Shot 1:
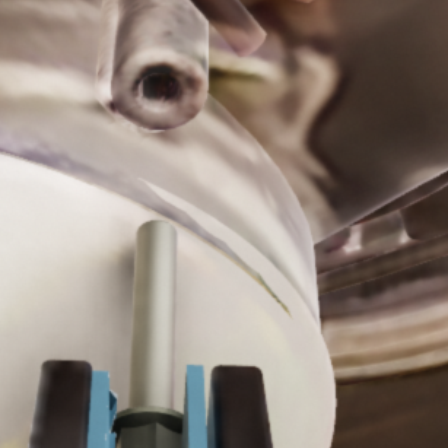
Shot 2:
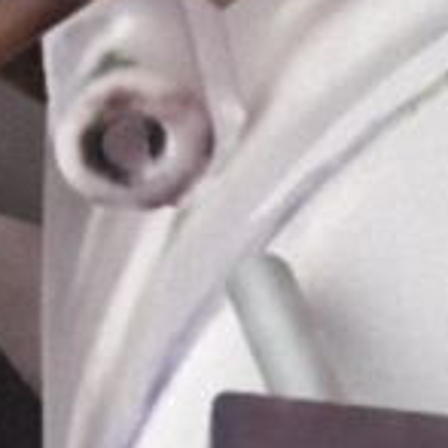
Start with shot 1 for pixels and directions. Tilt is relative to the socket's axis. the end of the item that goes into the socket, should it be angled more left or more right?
right
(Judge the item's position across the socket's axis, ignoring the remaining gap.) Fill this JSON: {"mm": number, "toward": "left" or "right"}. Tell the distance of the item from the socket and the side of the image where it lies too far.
{"mm": 1.3, "toward": "right"}
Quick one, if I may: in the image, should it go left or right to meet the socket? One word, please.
left
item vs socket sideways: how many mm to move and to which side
1.3 mm, left
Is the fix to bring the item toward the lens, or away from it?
Toward the lens, 8.5 mm.
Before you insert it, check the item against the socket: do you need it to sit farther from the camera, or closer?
Closer
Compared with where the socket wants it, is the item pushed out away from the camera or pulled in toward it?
Pushed out
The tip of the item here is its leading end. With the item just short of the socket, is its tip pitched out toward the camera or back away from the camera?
Out toward the camera
